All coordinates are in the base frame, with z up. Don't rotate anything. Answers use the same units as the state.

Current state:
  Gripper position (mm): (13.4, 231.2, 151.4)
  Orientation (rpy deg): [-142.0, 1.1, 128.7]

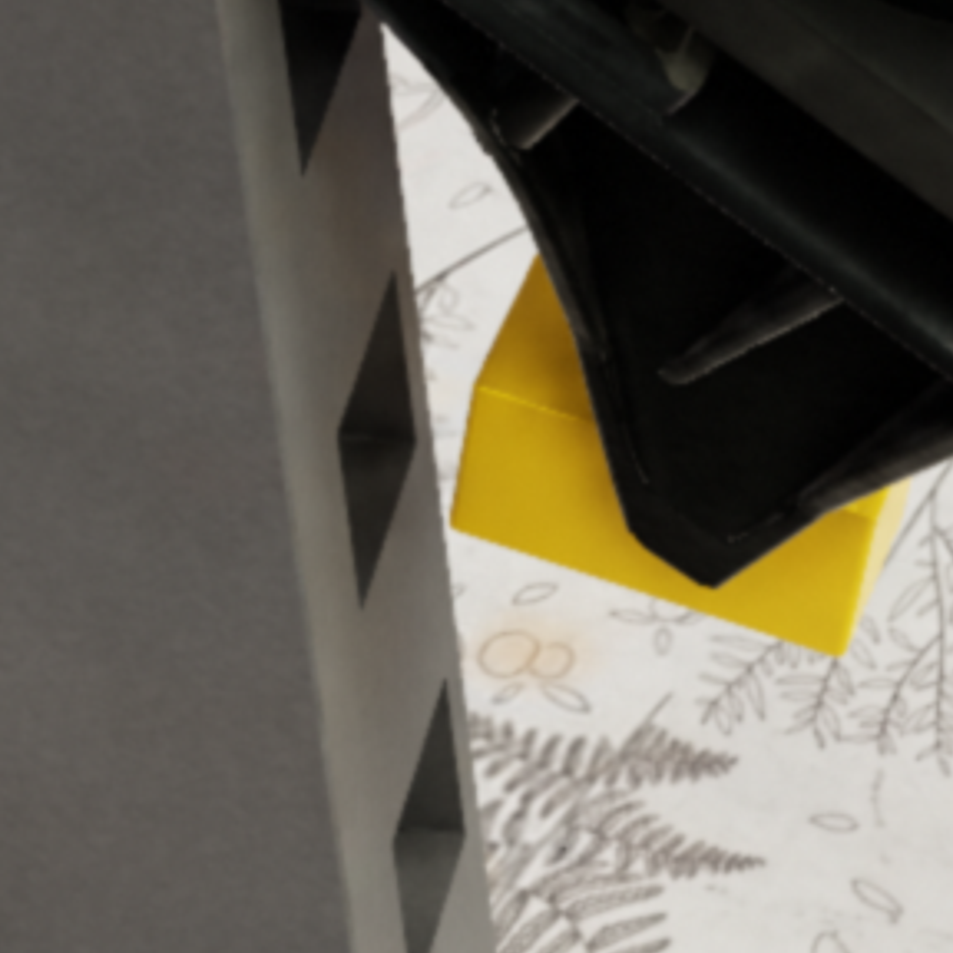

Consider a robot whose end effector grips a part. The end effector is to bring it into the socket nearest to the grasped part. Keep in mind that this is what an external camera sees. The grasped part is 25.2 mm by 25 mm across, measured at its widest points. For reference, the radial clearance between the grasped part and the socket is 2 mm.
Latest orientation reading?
[-142.0, 1.1, 128.7]
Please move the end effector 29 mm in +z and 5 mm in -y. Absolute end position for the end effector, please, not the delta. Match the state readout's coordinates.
(13.4, 226.2, 180.4)
